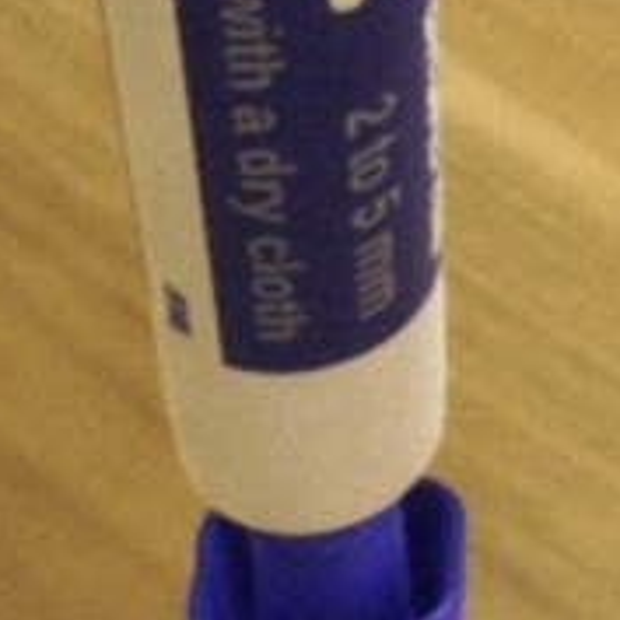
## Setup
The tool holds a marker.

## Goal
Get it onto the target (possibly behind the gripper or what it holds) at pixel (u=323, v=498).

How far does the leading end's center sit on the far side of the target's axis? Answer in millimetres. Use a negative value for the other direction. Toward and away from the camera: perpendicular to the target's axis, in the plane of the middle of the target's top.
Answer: -0.3
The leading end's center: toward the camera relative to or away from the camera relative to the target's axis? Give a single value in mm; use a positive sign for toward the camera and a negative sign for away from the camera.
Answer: 0.3
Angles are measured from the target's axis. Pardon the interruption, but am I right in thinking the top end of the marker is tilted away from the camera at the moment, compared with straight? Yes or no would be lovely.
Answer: No
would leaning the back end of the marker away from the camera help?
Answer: yes
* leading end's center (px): [311, 420]
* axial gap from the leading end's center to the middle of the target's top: 7.8 mm
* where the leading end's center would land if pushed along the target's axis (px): [320, 503]
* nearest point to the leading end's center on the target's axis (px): [314, 416]
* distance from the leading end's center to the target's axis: 0.4 mm
